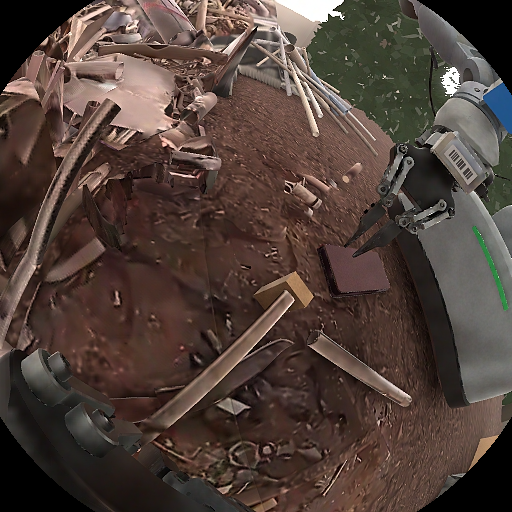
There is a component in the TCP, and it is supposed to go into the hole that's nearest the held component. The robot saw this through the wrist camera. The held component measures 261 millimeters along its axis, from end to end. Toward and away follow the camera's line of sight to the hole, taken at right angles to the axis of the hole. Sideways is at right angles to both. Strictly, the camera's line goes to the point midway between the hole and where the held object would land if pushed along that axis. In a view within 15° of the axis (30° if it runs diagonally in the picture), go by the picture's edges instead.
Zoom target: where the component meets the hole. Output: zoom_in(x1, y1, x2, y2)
zoom_in(240, 250, 340, 350)
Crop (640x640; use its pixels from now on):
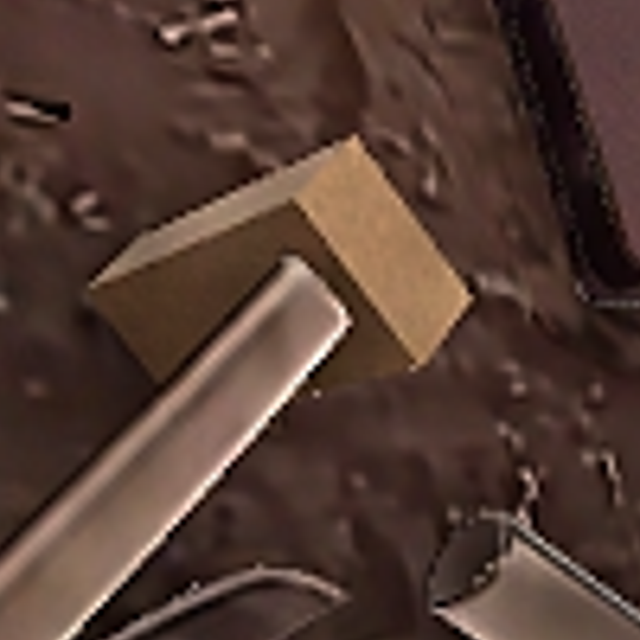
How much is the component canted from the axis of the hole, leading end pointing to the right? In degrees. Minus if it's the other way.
0.5
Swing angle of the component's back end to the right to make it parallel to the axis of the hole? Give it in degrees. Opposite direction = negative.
0.5
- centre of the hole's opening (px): (313, 283)
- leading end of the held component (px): (317, 289)
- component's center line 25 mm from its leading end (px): (218, 399)
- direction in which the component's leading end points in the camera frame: [0.62, -0.47, 0.63]
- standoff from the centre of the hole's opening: 0.8 mm
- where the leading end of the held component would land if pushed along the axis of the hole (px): (320, 285)
